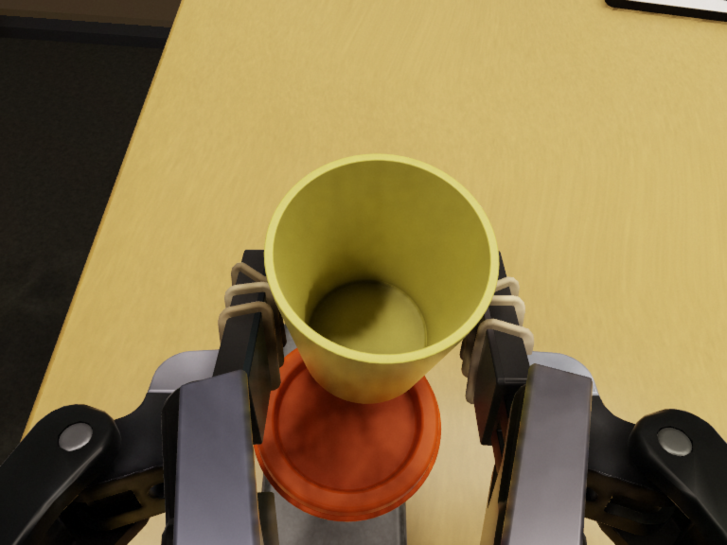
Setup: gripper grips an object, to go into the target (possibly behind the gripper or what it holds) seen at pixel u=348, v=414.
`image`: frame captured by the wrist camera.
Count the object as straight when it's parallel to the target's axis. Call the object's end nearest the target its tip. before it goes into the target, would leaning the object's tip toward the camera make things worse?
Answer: no
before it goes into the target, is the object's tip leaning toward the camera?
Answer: no
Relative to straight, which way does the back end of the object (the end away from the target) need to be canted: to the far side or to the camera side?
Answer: Far side
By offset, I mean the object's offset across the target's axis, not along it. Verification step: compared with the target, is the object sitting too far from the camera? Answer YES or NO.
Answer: YES
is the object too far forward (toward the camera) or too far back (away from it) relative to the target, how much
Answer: too far back, 19 mm
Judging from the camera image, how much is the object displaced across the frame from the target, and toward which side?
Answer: 2 mm toward the right
